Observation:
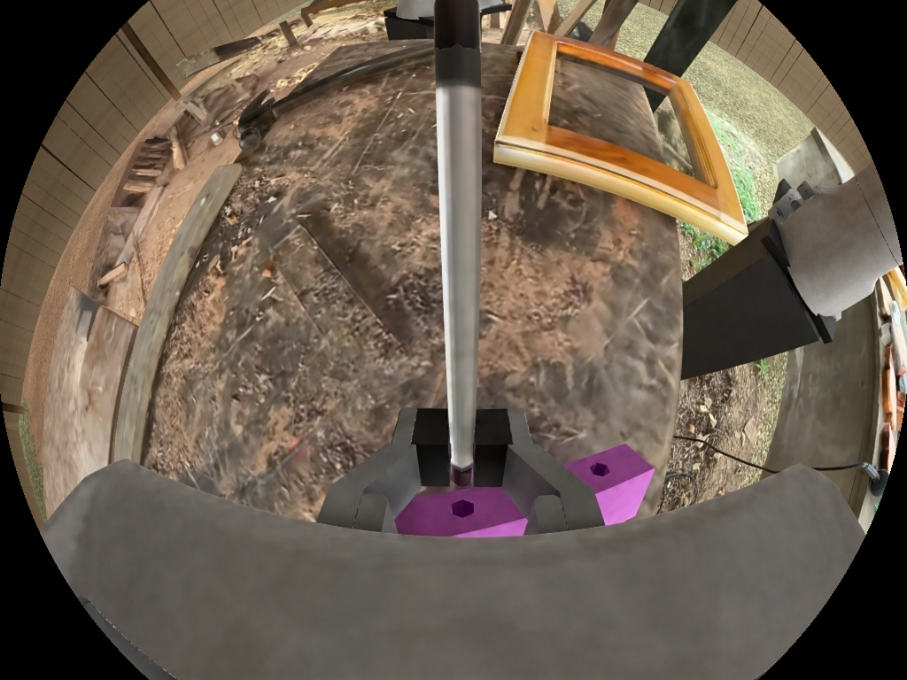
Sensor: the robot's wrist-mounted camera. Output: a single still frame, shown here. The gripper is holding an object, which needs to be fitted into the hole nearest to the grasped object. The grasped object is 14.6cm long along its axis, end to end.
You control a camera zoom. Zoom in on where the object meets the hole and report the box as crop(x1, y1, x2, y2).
crop(380, 420, 520, 560)
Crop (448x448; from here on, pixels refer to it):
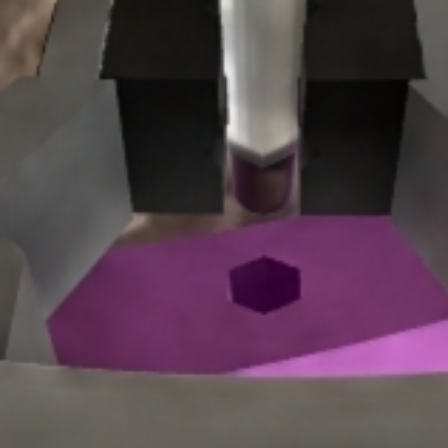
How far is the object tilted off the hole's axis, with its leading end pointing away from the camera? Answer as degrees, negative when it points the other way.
17
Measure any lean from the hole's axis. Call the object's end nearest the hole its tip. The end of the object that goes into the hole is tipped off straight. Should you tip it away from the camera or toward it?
toward
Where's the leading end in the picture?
(263, 193)
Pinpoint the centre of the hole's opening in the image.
(264, 284)
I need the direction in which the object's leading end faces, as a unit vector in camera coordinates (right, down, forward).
[0.02, 0.81, 0.58]
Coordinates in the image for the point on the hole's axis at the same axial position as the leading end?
(260, 194)
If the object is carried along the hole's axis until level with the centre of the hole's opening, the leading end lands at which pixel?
(266, 283)
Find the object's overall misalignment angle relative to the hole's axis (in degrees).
17 degrees
